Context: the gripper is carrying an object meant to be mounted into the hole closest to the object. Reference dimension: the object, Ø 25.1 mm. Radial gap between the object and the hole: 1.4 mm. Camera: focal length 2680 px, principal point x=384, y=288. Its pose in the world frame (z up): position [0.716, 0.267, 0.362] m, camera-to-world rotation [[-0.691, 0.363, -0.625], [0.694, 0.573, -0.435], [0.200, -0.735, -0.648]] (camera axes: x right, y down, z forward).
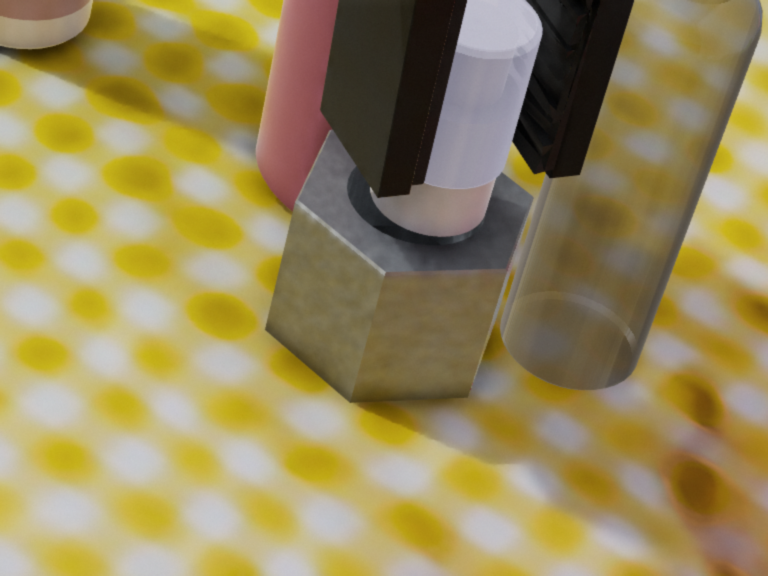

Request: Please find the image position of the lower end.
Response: x=428, y=196
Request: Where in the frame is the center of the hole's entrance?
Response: x=416, y=197
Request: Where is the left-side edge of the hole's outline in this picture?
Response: x=348, y=178
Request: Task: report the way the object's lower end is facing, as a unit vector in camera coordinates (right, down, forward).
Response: [-0.20, 0.73, 0.66]
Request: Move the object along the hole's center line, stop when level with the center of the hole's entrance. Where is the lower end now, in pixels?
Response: x=425, y=208
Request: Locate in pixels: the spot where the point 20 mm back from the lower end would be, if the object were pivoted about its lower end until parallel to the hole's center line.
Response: x=450, y=117
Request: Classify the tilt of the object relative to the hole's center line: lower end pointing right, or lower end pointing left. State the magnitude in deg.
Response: 0.0°
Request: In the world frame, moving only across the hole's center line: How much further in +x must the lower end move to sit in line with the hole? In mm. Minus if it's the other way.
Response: -0.9
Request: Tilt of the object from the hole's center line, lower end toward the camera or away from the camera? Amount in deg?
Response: 0.5° away
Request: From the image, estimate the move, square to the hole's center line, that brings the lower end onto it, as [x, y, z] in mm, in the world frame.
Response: [-0.9, -3.2, 0.0]
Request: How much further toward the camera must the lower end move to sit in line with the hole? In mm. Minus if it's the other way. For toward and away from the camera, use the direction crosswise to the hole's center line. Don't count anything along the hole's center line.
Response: -2.5
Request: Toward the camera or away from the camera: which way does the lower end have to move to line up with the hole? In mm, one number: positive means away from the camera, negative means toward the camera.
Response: 2.5
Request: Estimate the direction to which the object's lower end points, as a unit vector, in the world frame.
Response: [-0.01, 0.00, -1.00]
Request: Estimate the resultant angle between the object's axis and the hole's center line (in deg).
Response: 0.5
